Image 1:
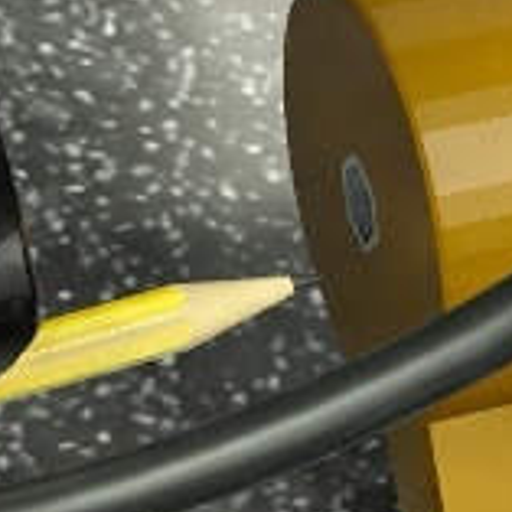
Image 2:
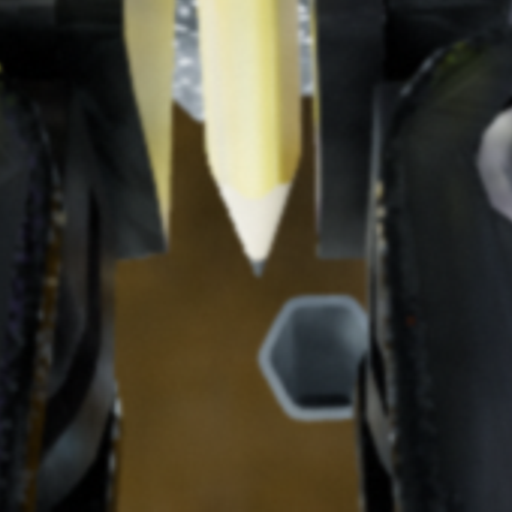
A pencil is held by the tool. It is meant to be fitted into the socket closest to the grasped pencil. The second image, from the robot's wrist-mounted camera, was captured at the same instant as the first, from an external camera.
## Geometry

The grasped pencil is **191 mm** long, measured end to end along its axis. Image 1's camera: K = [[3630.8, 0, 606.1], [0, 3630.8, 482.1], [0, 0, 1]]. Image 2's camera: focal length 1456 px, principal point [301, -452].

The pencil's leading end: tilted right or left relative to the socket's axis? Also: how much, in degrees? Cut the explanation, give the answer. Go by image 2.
Left, 1 deg
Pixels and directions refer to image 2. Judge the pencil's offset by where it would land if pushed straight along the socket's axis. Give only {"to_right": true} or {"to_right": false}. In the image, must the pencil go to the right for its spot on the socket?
{"to_right": true}
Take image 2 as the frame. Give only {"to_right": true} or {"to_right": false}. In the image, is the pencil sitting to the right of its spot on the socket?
{"to_right": false}
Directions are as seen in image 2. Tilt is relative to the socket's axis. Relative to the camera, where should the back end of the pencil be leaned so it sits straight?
Toward the camera
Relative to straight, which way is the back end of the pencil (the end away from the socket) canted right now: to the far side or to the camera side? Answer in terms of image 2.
Far side
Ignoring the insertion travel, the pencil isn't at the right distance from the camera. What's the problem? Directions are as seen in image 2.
It's too far from the camera.
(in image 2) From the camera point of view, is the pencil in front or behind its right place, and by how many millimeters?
Behind, 4.4 mm
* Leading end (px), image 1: [322, 276]
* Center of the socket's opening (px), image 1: [359, 203]
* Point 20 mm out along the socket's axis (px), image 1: [182, 241]
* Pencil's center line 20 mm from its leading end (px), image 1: [143, 327]
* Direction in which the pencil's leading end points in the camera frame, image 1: [0.93, -0.29, 0.24]
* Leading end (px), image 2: [258, 273]
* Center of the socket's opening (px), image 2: [322, 355]
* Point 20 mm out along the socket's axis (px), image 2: [320, 237]
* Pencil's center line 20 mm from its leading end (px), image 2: [252, 121]
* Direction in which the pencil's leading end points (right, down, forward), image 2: [0.01, 0.85, 0.52]
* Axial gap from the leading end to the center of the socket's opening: 5.9 mm
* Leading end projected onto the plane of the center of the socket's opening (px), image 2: [261, 306]
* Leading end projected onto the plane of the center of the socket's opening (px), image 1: [373, 265]
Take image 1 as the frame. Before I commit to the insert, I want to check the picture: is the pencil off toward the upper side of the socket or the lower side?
It's off toward the lower side in the picture.
